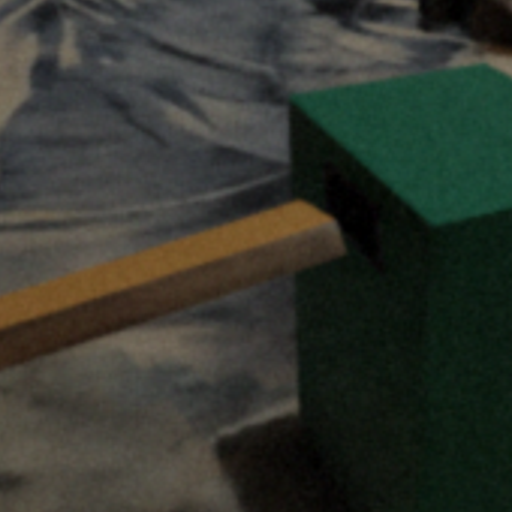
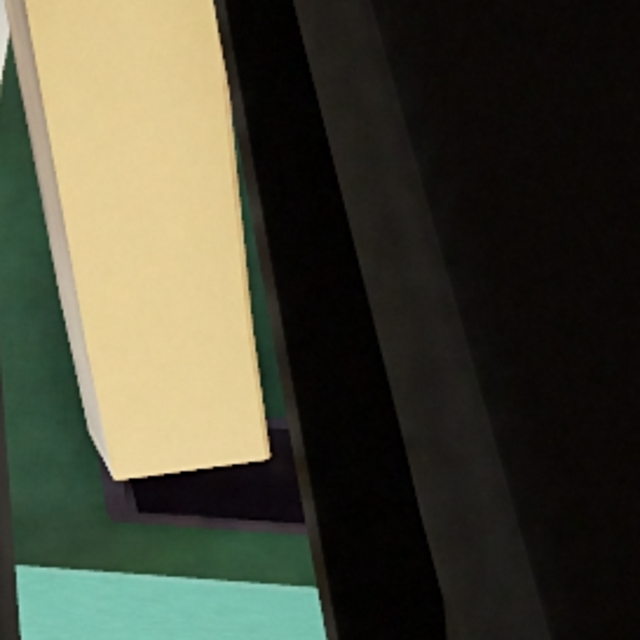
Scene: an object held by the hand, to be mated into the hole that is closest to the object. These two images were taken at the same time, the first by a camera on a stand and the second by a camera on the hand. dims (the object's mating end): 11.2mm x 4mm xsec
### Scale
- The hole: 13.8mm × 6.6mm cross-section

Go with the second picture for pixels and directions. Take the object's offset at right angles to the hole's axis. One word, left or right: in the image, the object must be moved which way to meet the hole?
right
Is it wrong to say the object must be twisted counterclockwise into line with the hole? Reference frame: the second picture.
Yes
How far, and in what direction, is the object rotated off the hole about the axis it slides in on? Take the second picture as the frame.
12 degrees counterclockwise
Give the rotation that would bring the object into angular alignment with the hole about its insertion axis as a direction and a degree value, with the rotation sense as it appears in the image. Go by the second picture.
clockwise 12 deg
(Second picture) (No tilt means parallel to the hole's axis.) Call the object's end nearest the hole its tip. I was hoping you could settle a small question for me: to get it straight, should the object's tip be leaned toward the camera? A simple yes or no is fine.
No
